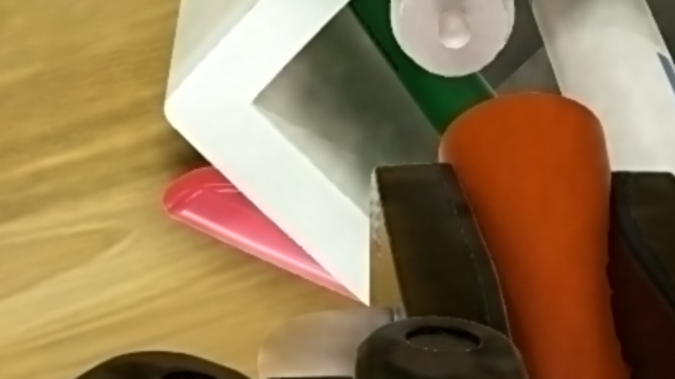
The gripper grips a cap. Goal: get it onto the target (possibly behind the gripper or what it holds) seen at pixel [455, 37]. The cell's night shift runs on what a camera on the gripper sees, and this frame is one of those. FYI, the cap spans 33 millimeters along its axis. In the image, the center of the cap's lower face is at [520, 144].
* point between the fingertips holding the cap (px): [521, 259]
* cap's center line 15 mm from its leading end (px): [539, 270]
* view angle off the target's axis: 21°
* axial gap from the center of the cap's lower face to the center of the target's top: 2.53 cm
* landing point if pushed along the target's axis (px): [495, 52]
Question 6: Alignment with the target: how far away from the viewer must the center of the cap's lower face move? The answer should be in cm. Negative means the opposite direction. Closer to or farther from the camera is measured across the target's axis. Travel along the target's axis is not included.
-0.29
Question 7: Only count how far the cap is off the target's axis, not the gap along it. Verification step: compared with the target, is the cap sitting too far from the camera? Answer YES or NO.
YES
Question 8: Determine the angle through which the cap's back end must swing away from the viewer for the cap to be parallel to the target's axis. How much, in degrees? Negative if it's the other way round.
-27
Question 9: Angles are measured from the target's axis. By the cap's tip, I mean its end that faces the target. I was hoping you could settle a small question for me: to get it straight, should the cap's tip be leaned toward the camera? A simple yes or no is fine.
No
